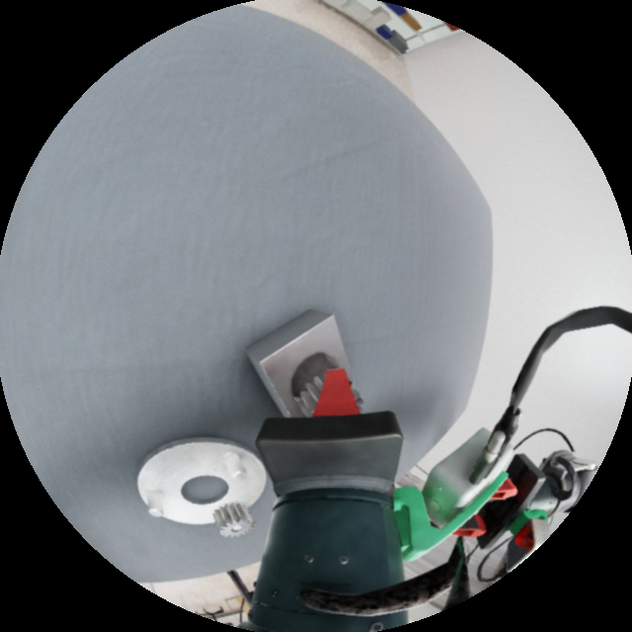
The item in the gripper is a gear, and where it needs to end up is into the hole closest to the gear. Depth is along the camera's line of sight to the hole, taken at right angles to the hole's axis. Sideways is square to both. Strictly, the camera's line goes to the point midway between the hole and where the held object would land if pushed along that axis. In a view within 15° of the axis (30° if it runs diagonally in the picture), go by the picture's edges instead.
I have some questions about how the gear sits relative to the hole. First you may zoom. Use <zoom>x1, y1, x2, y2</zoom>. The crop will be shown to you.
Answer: <zoom>260, 340, 380, 460</zoom>
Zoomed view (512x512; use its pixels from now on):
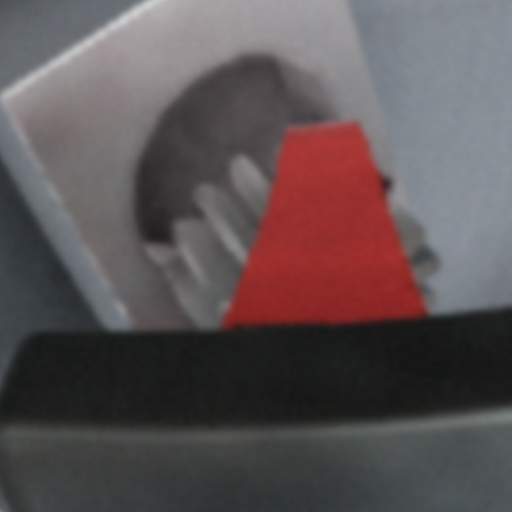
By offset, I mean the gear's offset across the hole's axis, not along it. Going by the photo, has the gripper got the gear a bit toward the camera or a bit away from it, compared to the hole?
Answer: A bit away from the camera, 7.8 mm.
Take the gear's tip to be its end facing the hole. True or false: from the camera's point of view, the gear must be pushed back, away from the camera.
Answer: False
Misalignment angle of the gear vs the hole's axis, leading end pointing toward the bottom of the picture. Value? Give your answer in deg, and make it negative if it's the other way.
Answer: -11
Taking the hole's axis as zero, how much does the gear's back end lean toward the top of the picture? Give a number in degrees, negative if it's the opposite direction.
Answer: -11
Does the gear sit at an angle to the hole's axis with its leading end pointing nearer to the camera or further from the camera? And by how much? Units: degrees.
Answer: Further, 9°
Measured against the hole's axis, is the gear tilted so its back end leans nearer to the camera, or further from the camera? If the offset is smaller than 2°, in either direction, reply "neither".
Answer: Nearer
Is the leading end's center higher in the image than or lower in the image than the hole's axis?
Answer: Lower
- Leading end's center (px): x=273, y=240
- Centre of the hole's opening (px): x=241, y=170
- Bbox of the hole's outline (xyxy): [133, 53, 334, 278]
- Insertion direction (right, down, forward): [-0.58, -0.16, 0.80]
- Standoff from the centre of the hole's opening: 9.8 mm
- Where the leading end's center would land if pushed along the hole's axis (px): x=242, y=219
